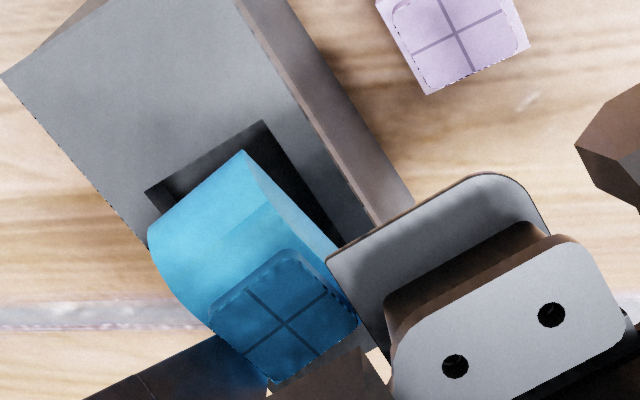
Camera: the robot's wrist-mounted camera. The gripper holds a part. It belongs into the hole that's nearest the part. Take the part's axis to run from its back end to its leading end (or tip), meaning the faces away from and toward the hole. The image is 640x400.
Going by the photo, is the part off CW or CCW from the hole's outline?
It's off 8.4° CCW.
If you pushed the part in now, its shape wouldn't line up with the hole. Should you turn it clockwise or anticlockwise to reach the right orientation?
Turn it clockwise.
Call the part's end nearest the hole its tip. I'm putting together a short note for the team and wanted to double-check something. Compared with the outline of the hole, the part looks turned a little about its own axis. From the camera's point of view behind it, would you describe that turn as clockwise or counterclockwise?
Counterclockwise
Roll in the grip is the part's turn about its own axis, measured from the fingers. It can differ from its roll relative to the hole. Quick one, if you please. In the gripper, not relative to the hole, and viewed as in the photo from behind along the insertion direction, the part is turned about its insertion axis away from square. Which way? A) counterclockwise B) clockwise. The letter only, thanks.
A
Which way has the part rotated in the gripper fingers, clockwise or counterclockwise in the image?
Counterclockwise
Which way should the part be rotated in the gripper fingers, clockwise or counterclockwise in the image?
Clockwise
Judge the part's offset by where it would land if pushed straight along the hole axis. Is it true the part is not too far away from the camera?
No
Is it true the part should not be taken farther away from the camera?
Yes
